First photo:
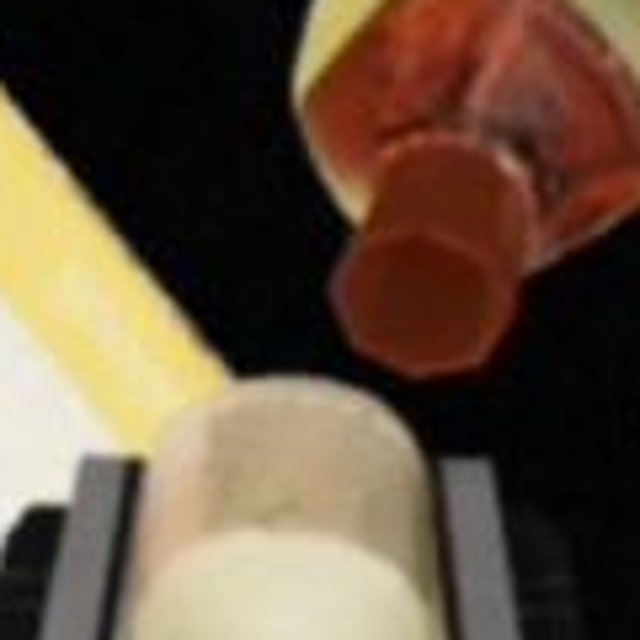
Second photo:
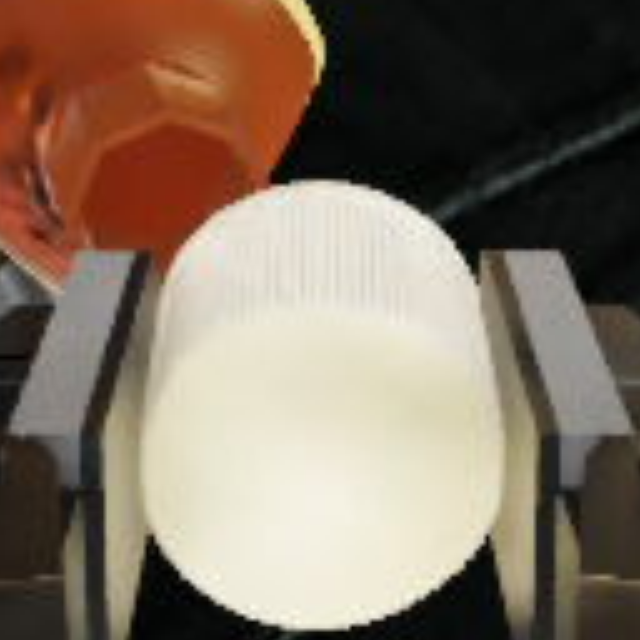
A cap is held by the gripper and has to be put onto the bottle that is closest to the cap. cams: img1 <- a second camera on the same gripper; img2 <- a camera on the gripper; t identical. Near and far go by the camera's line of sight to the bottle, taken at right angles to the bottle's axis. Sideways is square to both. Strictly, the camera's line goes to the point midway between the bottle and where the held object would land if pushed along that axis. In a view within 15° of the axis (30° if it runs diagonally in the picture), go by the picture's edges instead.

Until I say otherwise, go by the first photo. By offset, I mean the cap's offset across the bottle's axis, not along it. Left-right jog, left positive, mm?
-8 mm
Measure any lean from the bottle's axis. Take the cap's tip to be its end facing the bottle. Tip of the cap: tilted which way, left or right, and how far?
12.8° to the left
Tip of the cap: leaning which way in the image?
Left
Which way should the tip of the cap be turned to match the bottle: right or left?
Right
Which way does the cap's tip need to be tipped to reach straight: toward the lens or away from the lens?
Toward the lens, by 6.3°.
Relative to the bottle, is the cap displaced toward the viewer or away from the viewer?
Away from the viewer
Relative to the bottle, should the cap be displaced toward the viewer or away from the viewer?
Toward the viewer
